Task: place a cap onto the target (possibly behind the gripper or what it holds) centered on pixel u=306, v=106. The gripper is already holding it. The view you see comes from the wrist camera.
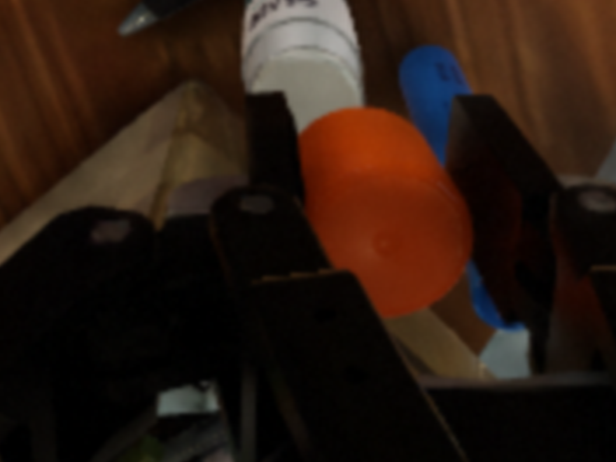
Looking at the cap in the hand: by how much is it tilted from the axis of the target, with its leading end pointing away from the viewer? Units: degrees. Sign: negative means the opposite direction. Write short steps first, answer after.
If it were straight, the cap would be seen about 28° from end-on
It's seen about 25° from end-on
Its back end leans 28 - 25 = 3° toward the viewer, so its leading end points away from the viewer
=> 3

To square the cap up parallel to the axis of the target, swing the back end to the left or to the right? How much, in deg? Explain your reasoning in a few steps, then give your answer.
Leading end at (358, 178)
20 mm back along its center line: (377, 229)
If it were straight, that would be at (368, 238)
The difference has a component of 10.3 px to the right
At about 6.33 px/mm, that's 10.3 / 6.33 = 1.6 mm
Its back end leans asin(1.6 / 20) = 5° that way, so its leading end points to the left
=> left, 5°
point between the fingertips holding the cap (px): (361, 145)
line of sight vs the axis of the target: 24°
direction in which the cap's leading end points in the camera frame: [-0.05, -0.28, 0.96]
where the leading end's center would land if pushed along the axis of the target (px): (346, 111)
